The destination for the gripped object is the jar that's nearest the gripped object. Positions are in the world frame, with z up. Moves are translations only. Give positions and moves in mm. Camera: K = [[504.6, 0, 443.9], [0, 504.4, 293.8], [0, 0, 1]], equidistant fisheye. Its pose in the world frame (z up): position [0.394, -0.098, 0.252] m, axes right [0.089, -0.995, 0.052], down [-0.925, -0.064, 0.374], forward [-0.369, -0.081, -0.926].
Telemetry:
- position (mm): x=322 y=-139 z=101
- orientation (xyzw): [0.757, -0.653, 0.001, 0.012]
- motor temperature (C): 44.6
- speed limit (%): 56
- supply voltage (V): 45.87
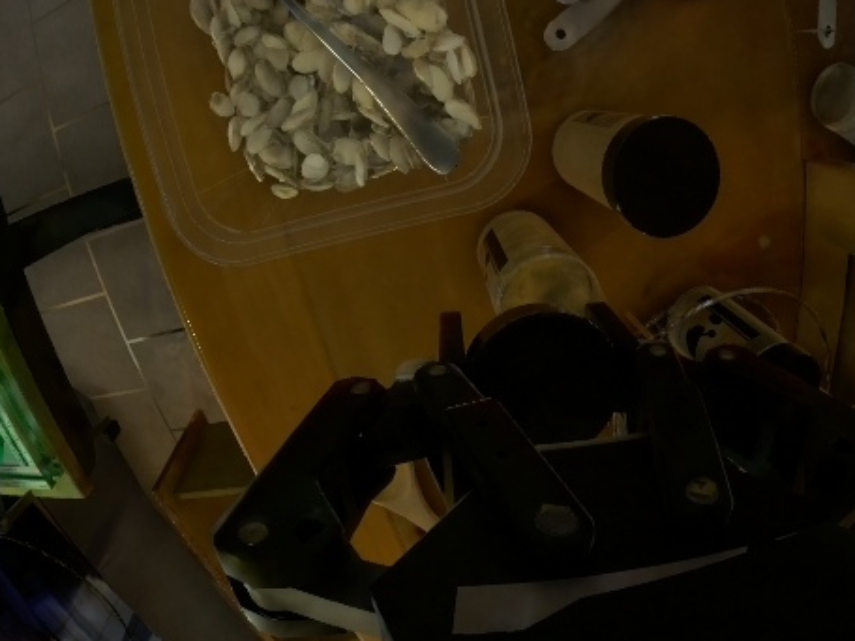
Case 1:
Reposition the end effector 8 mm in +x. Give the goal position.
x=330 y=-139 z=101
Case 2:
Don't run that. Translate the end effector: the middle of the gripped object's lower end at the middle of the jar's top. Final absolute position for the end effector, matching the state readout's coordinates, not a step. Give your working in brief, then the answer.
Now at x=322 y=-139 z=101
Move by x=1 y=-17 z=-40
x: 322 + 1 = 323
y: -139 - 17 = -156
z: 101 - 40 = 61
=> x=323 y=-156 z=61
